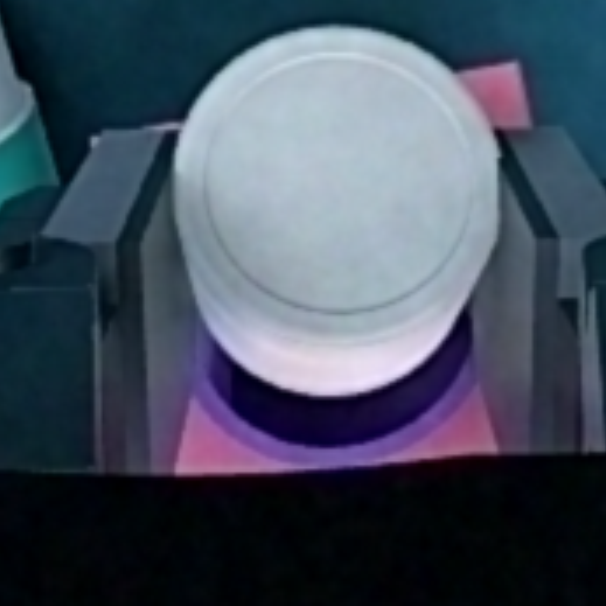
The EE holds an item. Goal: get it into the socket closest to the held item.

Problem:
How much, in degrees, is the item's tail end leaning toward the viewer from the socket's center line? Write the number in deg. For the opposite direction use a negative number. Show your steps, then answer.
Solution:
Leading end at (329, 257)
20 mm back along its center line: (336, 201)
If it were straight, that would be at (291, 144)
The difference has a component of 62.3 px toward the viewer
At about 10.91 px/mm, that's 62.3 / 10.91 = 5.7 mm
Its tail end leans asin(5.7 / 20) = 17° that way, so its leading end points away from the viewer
So: 17
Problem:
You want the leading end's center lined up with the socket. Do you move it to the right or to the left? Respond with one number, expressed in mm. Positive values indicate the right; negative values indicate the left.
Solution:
-1.2
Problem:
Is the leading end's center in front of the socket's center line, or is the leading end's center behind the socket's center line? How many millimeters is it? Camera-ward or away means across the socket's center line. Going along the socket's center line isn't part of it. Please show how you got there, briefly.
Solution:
Leading end at (329, 257), socket at (335, 315)
Gap along the axis ≈ 4.1 mm
Pushed straight in, it lands at (336, 277)
Its miss has a component of 35.5 px away from the viewer
Scale that way ≈ 9.76 px/mm
Offset = 35.5 / 9.76 = 3.6 mm
So: 3.6 mm behind
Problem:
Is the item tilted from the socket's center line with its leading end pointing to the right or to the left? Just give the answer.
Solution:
Left
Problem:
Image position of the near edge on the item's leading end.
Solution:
(371, 390)
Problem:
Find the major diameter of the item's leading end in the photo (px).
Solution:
281
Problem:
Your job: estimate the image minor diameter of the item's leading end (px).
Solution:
272
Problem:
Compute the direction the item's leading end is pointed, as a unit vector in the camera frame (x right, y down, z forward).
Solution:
[-0.07, 0.19, 0.98]
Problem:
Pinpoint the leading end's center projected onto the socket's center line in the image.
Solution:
(328, 295)
